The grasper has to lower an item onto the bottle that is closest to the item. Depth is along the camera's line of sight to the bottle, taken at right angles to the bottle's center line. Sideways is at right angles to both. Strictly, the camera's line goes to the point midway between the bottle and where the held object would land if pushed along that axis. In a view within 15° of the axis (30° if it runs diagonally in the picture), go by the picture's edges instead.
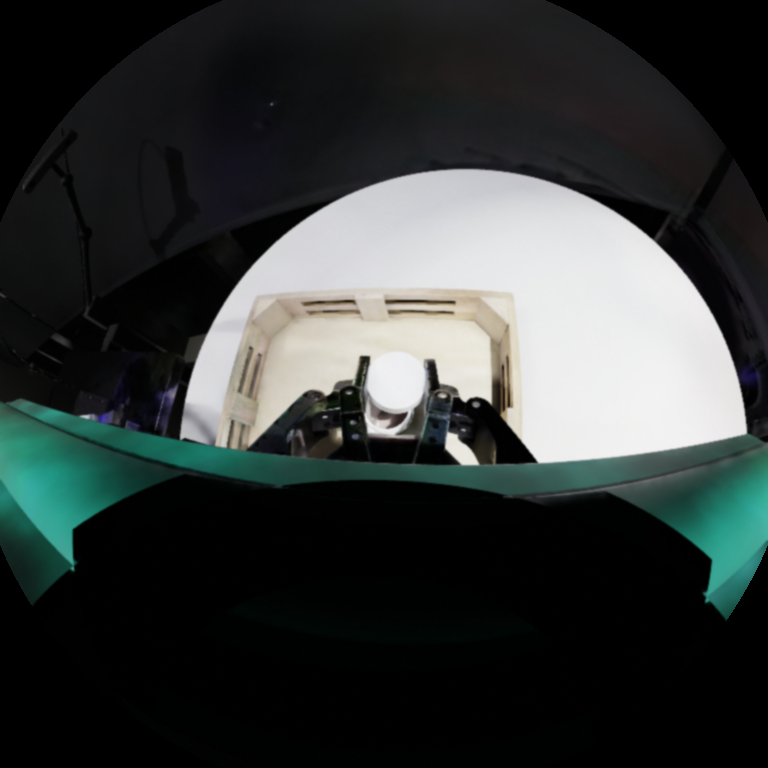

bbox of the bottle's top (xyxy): [362, 383, 411, 431]
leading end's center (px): (396, 384)
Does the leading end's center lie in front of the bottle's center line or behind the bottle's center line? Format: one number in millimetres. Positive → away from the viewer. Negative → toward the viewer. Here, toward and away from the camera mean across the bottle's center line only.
+8
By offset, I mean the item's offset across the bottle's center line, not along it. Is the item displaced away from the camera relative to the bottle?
Yes
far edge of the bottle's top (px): (376, 385)
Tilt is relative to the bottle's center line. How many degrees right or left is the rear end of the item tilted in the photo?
7° right.
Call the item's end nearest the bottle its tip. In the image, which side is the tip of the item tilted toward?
Left
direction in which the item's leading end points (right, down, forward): [0.02, 0.32, 0.95]
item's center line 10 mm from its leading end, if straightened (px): (394, 379)
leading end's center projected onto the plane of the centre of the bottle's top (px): (397, 389)
